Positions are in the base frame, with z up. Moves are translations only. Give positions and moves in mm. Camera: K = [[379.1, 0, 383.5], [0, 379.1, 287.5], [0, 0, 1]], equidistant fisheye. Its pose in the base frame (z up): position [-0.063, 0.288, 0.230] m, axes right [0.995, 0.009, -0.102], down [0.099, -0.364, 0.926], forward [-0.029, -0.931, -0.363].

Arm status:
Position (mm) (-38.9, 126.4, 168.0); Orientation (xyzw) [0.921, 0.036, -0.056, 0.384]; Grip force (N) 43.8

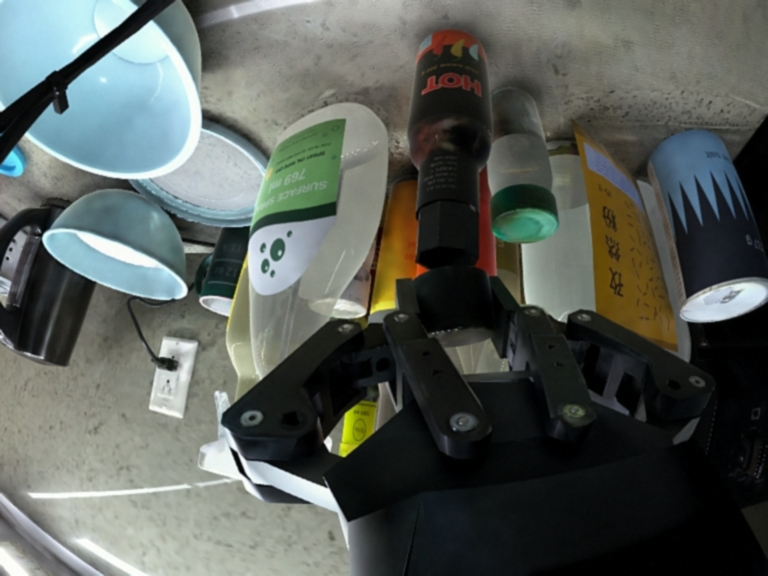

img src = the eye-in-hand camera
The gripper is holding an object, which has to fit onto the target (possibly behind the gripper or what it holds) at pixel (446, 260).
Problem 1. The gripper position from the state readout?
(-38.9, 126.4, 168.0)
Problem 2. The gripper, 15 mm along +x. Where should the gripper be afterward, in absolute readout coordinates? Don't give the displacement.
(-23.9, 126.4, 168.0)
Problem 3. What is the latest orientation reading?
[0.921, 0.036, -0.056, 0.384]
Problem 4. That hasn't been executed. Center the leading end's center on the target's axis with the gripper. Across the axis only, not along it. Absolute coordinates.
(-40.9, 127.6, 168.0)
